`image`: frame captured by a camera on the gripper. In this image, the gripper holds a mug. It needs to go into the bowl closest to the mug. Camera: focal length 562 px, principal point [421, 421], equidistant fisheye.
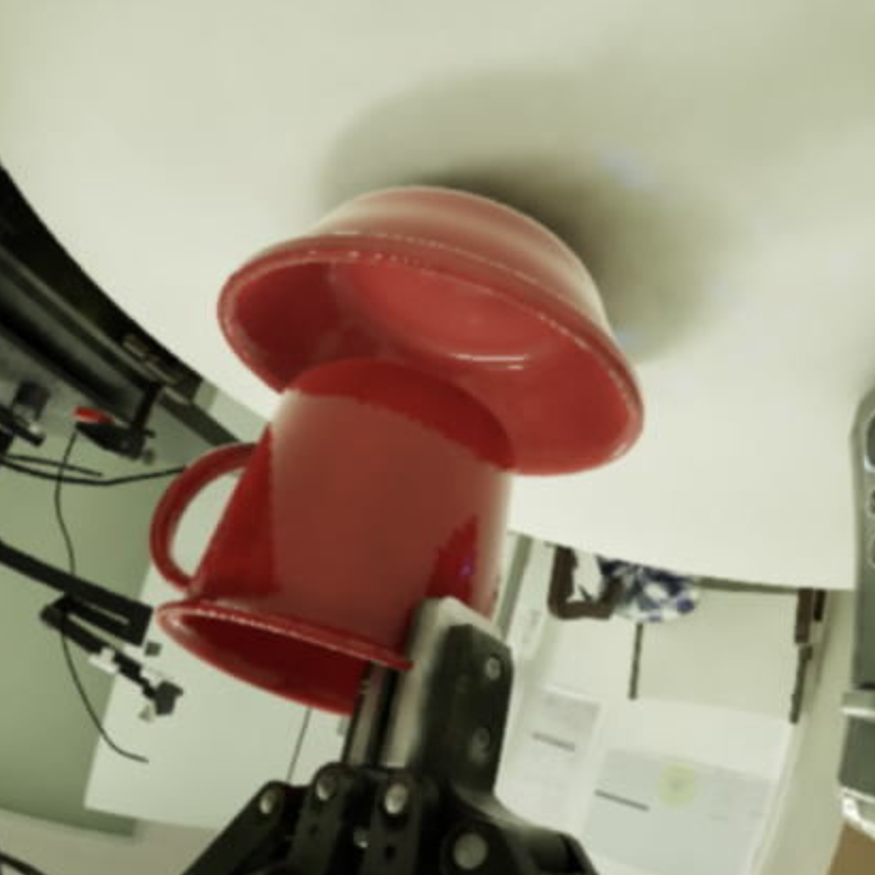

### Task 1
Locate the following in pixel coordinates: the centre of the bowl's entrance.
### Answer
[420, 395]

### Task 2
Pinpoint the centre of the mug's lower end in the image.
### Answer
[395, 444]

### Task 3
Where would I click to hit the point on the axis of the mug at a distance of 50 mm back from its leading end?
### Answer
[352, 581]

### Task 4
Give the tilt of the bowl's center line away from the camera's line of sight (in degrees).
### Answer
67°

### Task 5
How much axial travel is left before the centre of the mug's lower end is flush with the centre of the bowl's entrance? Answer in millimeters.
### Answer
26.5 mm

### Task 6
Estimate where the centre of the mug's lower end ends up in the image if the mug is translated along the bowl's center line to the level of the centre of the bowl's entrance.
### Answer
[417, 374]

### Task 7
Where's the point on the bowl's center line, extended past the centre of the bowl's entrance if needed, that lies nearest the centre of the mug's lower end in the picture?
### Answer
[399, 460]

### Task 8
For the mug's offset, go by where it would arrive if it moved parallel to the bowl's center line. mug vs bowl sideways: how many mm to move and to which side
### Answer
3.2 mm, right

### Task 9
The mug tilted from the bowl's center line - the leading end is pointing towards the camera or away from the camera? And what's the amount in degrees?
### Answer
Away, 19°

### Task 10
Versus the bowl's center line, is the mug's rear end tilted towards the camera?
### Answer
Yes

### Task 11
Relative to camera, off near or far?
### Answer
Near

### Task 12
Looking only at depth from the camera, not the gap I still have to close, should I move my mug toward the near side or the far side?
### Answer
Toward the far side.
